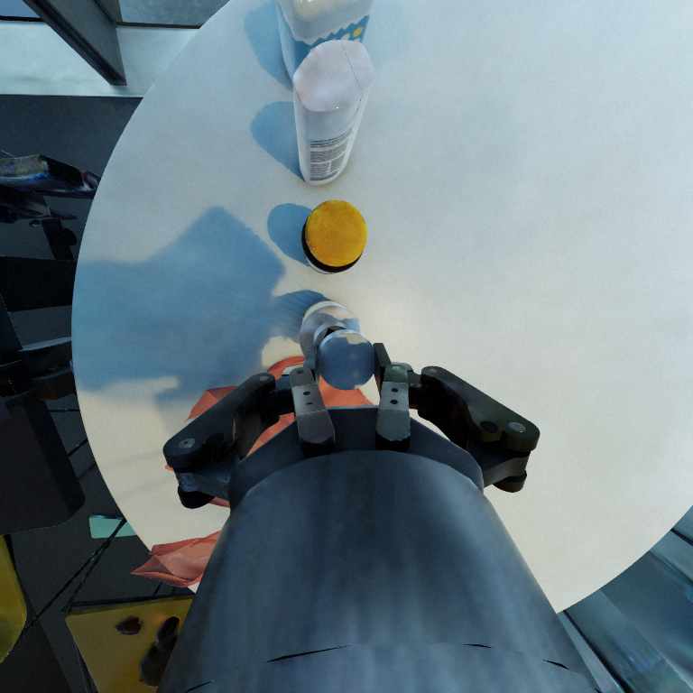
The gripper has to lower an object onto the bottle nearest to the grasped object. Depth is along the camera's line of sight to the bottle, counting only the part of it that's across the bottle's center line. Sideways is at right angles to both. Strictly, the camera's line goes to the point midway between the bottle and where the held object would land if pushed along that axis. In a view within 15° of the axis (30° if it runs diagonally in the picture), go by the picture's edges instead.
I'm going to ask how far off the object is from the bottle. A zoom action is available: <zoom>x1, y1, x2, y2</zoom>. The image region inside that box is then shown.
<zoom>280, 300, 380, 400</zoom>
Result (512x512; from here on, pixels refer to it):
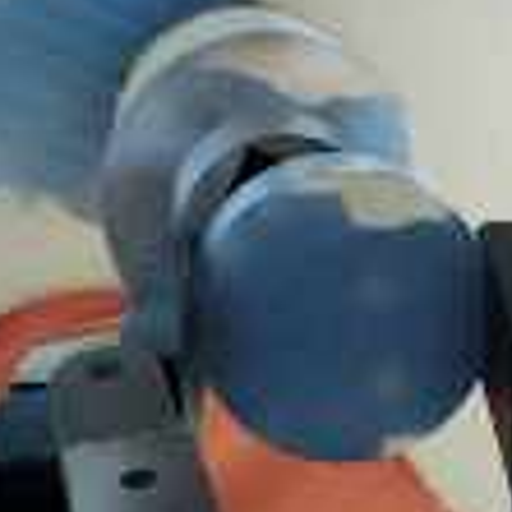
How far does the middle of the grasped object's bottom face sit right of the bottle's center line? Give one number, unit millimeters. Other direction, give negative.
3.1
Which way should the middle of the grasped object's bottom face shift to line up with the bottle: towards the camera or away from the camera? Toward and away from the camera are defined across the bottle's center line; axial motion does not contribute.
towards
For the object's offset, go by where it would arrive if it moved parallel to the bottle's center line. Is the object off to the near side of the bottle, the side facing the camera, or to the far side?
far
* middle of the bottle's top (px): (285, 237)
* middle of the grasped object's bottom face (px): (333, 292)
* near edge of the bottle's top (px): (243, 141)
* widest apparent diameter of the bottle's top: 210 px
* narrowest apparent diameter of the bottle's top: 201 px
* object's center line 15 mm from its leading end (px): (347, 318)
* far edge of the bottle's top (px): (325, 328)
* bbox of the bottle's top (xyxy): [180, 134, 388, 336]
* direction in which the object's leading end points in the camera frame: [-0.13, -0.18, 0.97]
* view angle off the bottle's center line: 14.4°
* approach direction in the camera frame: [-0.13, -0.23, 0.96]
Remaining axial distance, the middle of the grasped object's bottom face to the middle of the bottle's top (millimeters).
Unclear when looking along the axis: about 0 to 21 mm. A side view would help.
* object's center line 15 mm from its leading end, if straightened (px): (347, 323)
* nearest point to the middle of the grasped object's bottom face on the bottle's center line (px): (294, 259)
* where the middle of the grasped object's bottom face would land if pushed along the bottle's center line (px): (321, 268)
